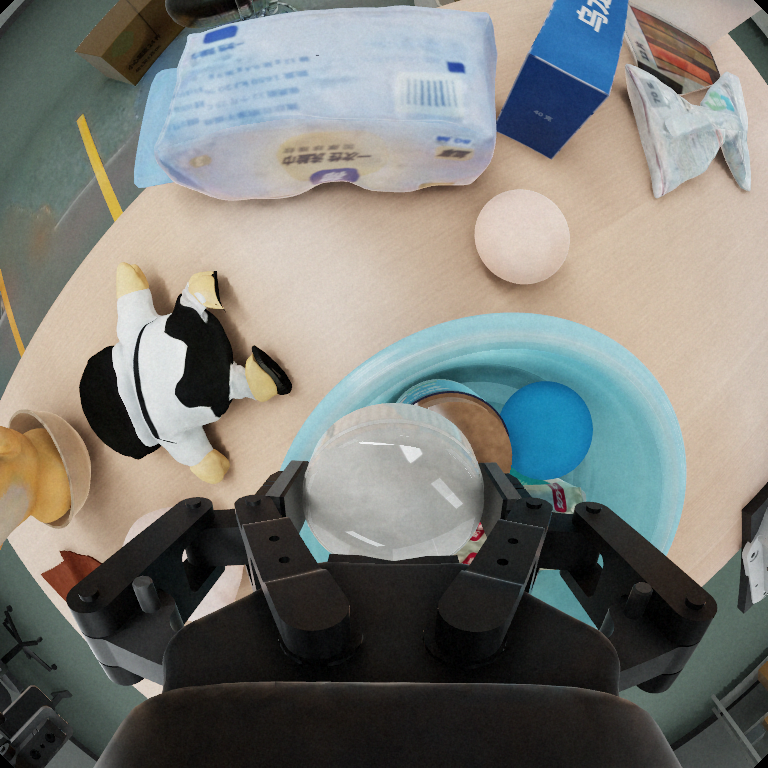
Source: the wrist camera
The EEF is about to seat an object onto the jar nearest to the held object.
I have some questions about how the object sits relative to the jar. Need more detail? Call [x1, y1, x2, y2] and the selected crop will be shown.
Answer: [190, 240, 550, 600]
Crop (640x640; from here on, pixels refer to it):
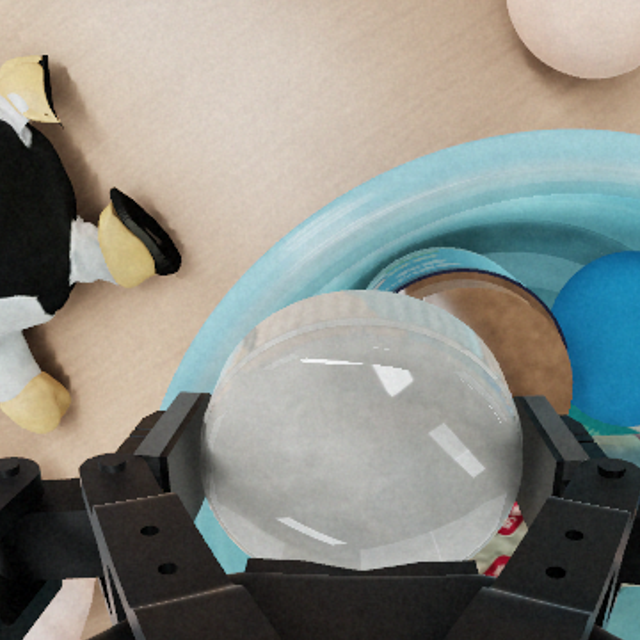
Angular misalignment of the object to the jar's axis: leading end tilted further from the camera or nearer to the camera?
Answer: Nearer
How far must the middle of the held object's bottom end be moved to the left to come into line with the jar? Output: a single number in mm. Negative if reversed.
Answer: -27.6
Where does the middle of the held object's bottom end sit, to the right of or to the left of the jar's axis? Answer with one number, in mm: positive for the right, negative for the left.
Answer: -27.6
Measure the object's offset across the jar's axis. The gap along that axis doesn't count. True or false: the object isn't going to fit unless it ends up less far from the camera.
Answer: False
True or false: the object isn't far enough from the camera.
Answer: True
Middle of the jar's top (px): (466, 397)
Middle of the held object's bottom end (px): (361, 426)
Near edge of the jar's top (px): (447, 289)
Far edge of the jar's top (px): (482, 492)
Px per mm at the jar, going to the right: 3.6
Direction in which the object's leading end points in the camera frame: [0.02, -0.33, 0.94]
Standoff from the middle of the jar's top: 28.5 mm
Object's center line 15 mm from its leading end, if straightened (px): (360, 453)
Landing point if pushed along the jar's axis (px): (362, 387)
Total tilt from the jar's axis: 11 deg
